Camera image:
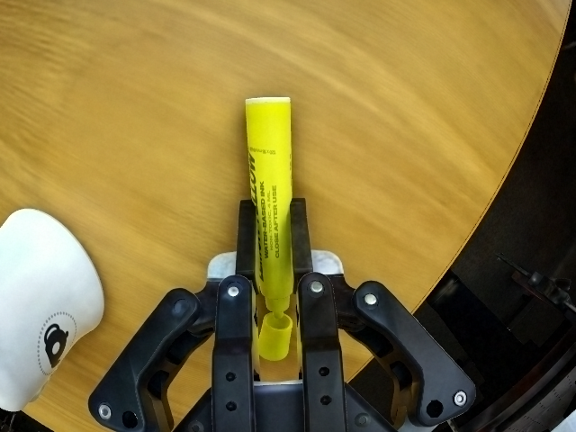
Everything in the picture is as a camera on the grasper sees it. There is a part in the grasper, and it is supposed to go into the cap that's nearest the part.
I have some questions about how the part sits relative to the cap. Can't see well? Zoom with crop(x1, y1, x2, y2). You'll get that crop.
crop(240, 260, 340, 360)
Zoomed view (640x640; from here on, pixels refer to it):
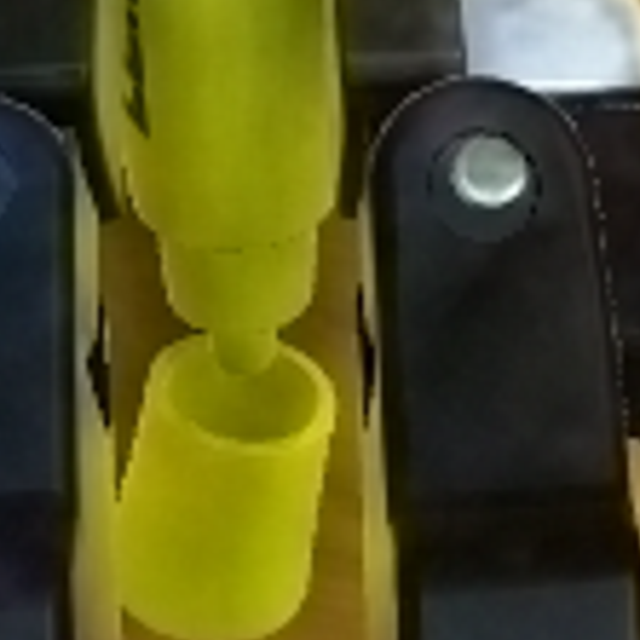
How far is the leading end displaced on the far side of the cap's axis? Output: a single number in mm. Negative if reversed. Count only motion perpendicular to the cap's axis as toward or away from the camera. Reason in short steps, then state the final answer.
Leading end at x=245, y=373, cap at x=242, y=389
Gap along the axis ≈ 0.4 mm
Pushed straight in, it lands at x=244, y=376
Its miss has a component of 13.2 px to the far side
Scale that way ≈ 7.45 px/mm
Offset = 13.2 / 7.45 = 1.8 mm
Answer: +1.8
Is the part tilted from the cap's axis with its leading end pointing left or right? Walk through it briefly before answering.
Leading end at x=245, y=373
30 mm back along its center line: x=227, y=75
If it were straight, that would be at x=306, y=78
The difference has a component of 77.3 px left
At about 13.09 px/mm, that's 77.3 / 13.09 = 5.9 mm
Its tail end leans asin(5.9 / 30) = 11° that way, so its leading end points right
Answer: Right
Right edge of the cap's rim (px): x=319, y=405
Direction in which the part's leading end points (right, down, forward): [0.03, 0.94, 0.35]
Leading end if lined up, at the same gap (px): x=243, y=386
